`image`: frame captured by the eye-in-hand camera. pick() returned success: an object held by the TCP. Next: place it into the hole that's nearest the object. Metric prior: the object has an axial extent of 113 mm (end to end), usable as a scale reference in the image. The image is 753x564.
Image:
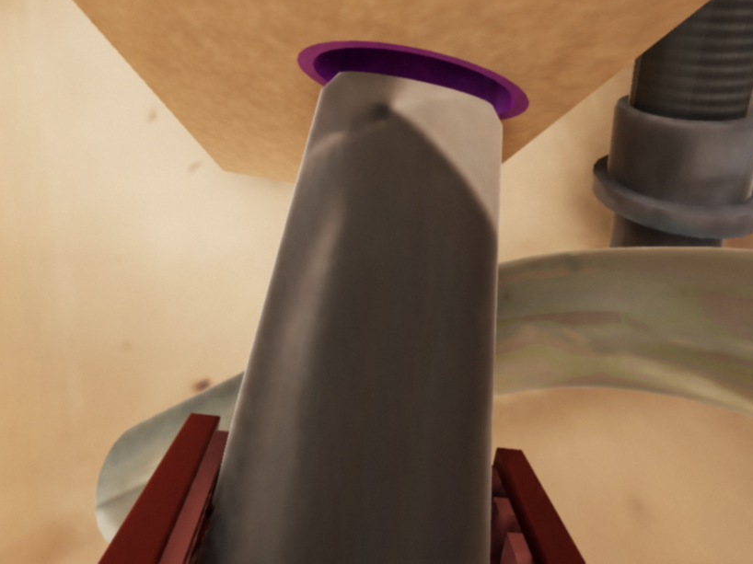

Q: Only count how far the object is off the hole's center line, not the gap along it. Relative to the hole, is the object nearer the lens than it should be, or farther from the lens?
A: Nearer
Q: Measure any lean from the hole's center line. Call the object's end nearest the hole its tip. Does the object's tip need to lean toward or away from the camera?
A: It needs to lean away from the camera.
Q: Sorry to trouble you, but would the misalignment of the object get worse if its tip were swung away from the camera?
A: No
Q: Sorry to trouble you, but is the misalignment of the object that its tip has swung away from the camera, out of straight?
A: No
